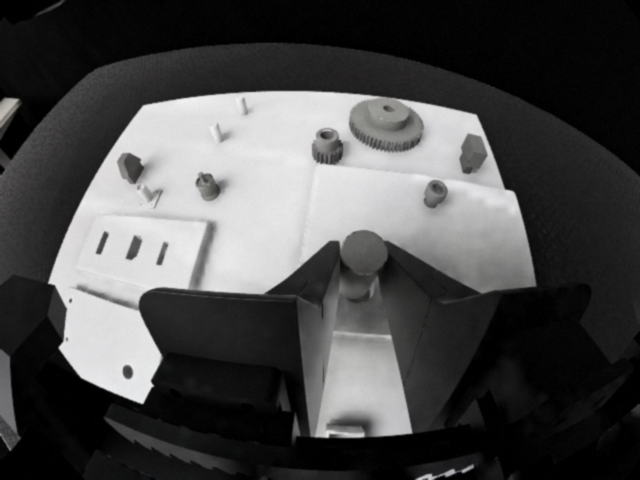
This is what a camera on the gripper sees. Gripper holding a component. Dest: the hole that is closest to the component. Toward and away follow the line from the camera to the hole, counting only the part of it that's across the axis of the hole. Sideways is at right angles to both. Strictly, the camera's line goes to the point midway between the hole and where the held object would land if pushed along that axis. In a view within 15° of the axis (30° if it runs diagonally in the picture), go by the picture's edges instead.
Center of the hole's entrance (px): (358, 286)
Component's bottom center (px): (353, 283)
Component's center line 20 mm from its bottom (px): (356, 273)
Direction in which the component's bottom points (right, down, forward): [0.04, 0.37, 0.93]
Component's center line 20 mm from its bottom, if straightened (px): (357, 270)
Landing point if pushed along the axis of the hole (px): (353, 284)
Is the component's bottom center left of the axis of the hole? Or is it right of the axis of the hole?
Left
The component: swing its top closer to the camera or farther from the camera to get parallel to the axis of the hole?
Farther
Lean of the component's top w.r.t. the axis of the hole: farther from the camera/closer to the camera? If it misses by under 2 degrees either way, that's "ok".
Closer
